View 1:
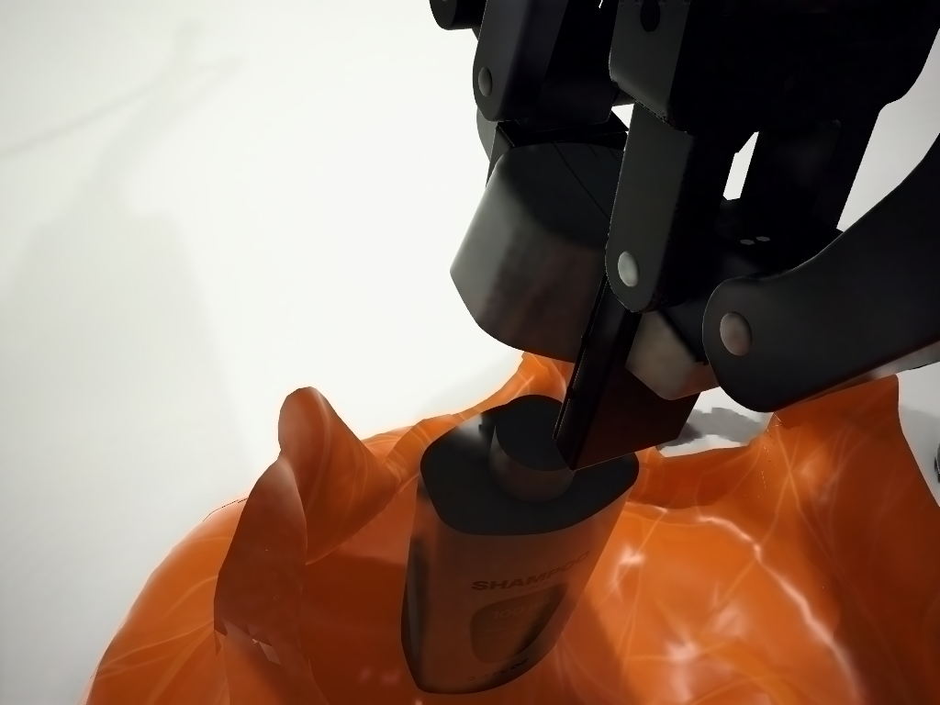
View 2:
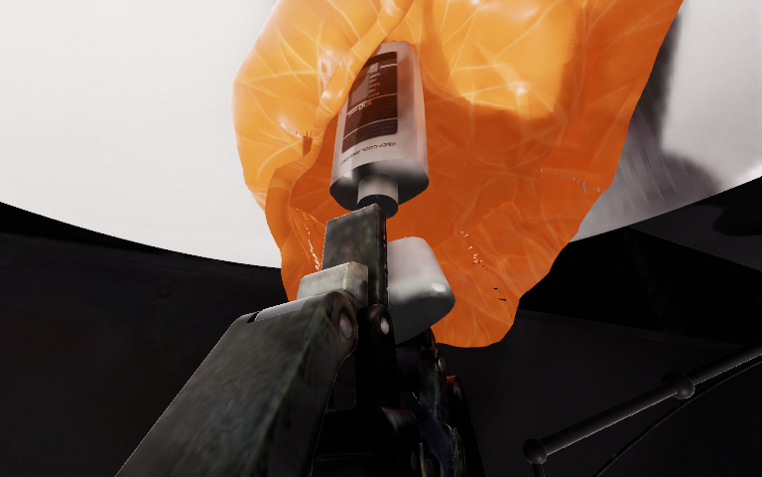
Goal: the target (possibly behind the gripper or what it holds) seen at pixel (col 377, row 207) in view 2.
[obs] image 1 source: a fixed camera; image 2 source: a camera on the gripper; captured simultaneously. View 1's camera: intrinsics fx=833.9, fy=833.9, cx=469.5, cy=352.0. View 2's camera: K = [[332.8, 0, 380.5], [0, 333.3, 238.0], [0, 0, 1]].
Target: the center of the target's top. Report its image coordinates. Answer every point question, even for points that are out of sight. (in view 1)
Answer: (540, 431)
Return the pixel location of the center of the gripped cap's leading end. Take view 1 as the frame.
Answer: (578, 303)
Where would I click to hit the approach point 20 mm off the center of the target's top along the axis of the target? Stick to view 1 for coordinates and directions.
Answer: (559, 367)
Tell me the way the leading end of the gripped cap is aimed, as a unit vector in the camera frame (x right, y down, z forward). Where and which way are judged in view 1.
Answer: [-0.36, 0.71, 0.60]
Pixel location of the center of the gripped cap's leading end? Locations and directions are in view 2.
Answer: (376, 275)
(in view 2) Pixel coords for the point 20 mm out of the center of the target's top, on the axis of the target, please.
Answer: (376, 247)
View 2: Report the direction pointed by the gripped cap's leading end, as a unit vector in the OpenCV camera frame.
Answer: [-0.23, -0.70, 0.67]
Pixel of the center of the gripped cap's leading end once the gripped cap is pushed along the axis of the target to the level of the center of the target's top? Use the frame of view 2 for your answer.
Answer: (378, 204)
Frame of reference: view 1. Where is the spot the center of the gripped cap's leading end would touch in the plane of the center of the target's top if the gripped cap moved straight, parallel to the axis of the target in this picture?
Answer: (543, 422)
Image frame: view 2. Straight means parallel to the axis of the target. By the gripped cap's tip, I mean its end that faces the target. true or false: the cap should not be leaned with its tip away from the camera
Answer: true
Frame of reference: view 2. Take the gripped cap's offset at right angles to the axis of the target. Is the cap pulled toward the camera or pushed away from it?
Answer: pulled
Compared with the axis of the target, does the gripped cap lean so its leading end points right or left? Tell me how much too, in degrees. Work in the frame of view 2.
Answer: 14.1 deg left
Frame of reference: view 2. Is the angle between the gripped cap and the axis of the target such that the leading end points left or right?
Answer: Left
